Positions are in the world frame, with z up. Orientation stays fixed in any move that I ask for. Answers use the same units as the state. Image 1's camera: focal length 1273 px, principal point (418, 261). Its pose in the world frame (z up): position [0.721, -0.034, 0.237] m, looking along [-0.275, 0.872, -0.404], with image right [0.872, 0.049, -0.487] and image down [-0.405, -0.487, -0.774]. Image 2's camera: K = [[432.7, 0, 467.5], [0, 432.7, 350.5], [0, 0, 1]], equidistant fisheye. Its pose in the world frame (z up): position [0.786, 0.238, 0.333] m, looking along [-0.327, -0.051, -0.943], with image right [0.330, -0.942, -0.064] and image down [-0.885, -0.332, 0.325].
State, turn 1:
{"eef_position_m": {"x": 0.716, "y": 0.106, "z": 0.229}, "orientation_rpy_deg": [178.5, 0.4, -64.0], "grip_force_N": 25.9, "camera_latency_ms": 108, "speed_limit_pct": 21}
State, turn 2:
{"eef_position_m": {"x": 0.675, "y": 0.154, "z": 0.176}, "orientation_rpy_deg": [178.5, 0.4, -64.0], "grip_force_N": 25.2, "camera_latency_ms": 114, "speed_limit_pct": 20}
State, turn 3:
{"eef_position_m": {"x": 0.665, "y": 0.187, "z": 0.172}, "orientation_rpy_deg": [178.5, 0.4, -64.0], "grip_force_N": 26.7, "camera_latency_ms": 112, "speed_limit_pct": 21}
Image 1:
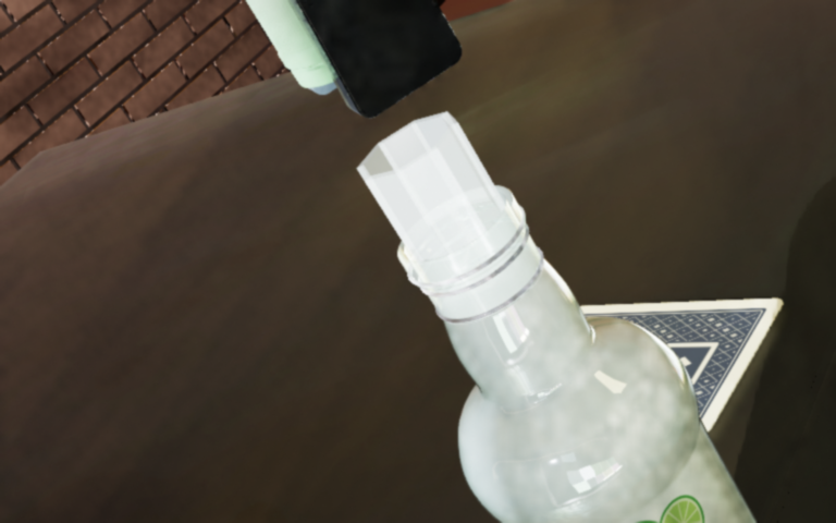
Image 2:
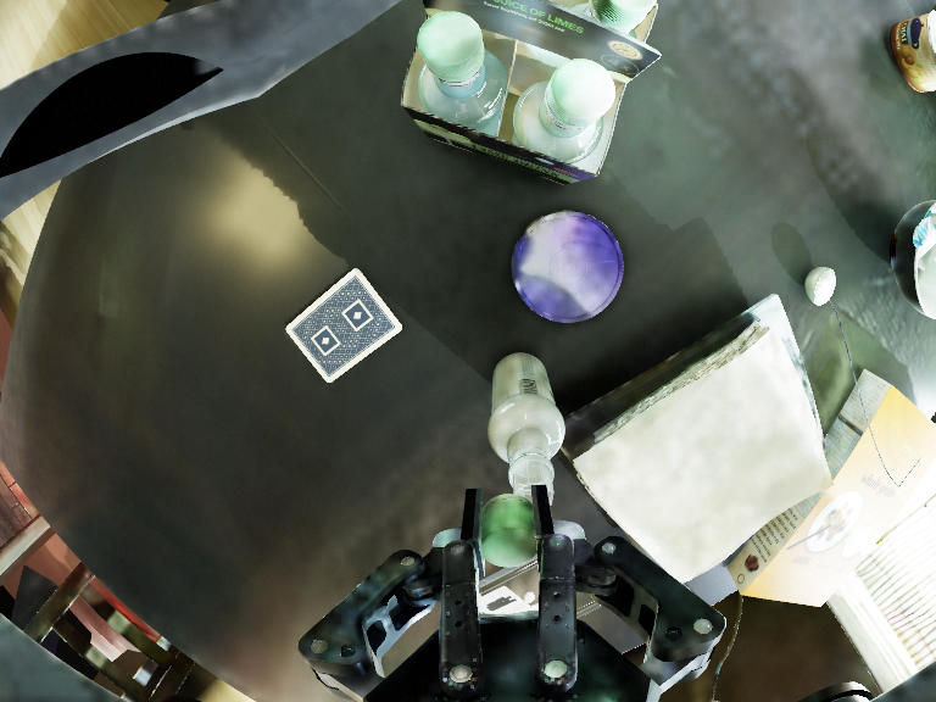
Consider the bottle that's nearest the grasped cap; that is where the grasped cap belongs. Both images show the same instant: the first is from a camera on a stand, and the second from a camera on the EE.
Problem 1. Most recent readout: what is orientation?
[178.5, 0.4, -64.0]

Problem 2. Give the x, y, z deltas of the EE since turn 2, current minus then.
{"x": -0.010, "y": 0.033, "z": -0.004}

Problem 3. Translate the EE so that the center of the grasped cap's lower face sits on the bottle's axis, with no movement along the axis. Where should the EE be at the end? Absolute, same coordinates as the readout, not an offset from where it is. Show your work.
Now at {"x": 0.665, "y": 0.187, "z": 0.172}
Move by {"x": 0.002, "y": -0.013, "z": 0.000}
x: 0.665 + 0.002 = 0.667
y: 0.187 - 0.013 = 0.174
z: 0.172 + 0.000 = 0.172
So: {"x": 0.667, "y": 0.174, "z": 0.172}
